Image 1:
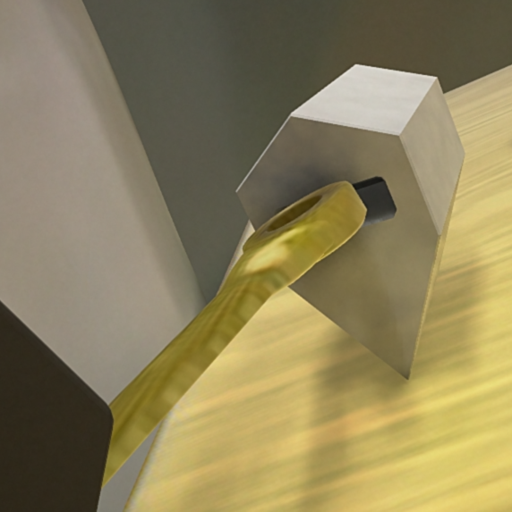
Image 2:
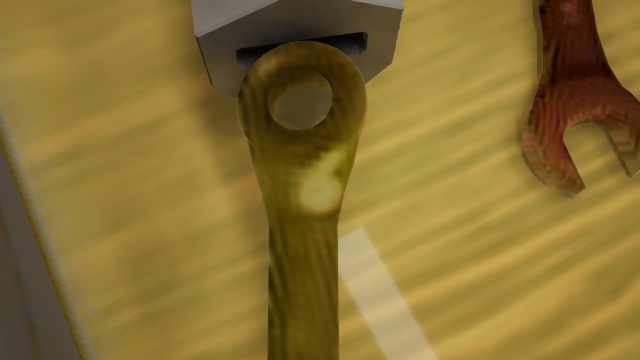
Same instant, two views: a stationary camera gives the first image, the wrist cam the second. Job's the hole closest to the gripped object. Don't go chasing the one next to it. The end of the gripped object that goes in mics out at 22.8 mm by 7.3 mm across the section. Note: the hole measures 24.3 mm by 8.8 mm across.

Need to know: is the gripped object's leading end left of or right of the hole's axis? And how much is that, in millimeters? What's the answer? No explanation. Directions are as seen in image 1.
left, 0.8 mm
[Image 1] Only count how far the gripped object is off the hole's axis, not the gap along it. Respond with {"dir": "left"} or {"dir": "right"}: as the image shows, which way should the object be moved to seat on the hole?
{"dir": "right"}
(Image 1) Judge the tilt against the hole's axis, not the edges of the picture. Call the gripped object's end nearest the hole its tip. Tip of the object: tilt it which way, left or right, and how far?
7° to the left
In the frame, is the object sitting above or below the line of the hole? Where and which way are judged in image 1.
Above
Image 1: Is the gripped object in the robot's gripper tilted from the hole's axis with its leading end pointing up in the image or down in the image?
up
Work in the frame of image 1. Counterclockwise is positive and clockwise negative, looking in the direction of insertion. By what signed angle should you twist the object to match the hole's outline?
-9°
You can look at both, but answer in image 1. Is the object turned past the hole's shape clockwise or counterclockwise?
counterclockwise
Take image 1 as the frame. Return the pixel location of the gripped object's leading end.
(329, 203)
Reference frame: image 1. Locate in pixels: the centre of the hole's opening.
(333, 213)
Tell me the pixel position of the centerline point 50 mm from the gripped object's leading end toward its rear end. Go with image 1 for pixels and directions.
(180, 363)
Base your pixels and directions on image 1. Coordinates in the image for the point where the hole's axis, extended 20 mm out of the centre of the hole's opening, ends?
(301, 258)
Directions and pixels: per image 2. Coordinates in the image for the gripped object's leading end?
(302, 47)
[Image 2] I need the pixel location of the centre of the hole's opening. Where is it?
(302, 51)
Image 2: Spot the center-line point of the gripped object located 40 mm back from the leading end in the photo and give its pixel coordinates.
(304, 266)
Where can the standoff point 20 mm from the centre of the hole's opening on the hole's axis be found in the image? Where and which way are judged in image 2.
(318, 152)
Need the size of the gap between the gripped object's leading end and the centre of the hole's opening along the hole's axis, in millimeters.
0.3 mm
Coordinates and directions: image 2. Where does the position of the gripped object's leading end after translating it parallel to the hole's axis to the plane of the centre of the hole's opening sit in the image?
(302, 45)
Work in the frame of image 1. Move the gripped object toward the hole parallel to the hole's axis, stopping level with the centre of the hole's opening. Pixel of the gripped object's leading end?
(330, 202)
